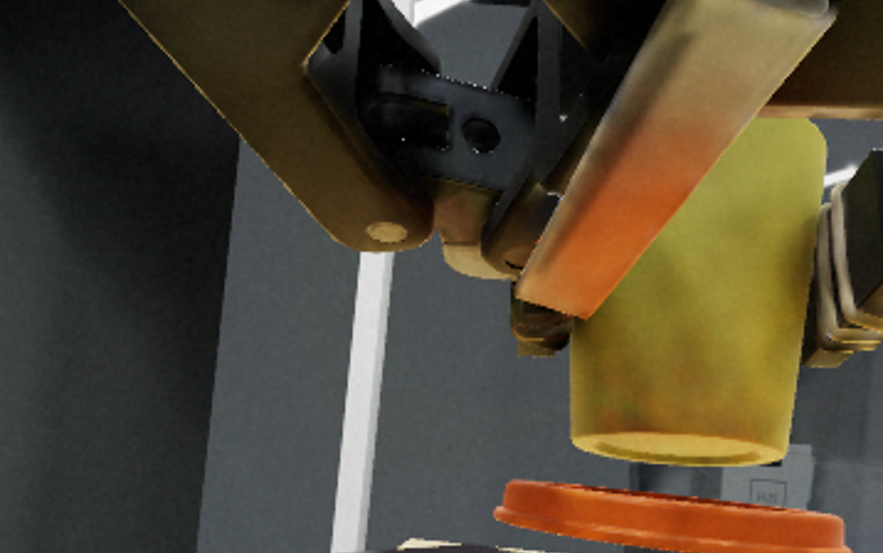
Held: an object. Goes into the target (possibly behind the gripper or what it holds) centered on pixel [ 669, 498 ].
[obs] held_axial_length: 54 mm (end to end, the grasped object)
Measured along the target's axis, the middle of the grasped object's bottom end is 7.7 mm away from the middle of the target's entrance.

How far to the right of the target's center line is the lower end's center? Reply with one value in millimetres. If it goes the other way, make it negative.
0.3
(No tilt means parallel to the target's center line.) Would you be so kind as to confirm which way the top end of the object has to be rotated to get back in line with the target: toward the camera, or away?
Toward
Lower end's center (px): [676, 451]
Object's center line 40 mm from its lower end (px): [689, 231]
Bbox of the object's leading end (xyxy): [570, 432, 787, 467]
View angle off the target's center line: 89 deg
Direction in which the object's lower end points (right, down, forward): [-0.10, 0.98, -0.16]
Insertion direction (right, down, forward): [-0.10, 0.99, -0.03]
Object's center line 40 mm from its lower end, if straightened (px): [696, 222]
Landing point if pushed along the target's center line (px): [672, 496]
